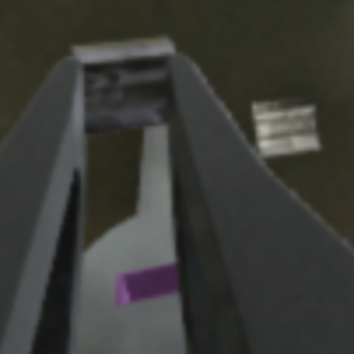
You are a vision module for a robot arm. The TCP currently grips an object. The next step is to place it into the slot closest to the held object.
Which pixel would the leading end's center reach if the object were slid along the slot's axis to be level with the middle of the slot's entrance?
(173, 279)

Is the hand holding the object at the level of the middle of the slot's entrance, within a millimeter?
No

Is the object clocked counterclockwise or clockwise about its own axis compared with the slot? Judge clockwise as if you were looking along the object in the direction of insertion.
Counterclockwise

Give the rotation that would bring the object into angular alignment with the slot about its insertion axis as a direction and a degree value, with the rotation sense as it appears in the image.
clockwise 12 deg

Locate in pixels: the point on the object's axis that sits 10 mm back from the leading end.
(123, 66)

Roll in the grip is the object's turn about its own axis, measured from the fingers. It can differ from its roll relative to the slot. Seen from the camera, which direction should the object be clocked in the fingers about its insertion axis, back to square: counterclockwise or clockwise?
clockwise

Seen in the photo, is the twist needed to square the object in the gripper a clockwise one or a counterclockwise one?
It's a clockwise twist.

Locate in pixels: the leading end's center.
(125, 125)

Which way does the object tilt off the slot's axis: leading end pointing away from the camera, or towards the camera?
Away

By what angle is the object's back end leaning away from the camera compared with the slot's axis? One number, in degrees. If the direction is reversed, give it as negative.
-4

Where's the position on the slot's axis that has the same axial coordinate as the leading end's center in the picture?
(126, 124)

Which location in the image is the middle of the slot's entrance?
(173, 277)

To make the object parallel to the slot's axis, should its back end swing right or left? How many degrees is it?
Left, 14 deg

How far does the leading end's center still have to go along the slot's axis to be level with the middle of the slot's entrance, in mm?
28.1 mm
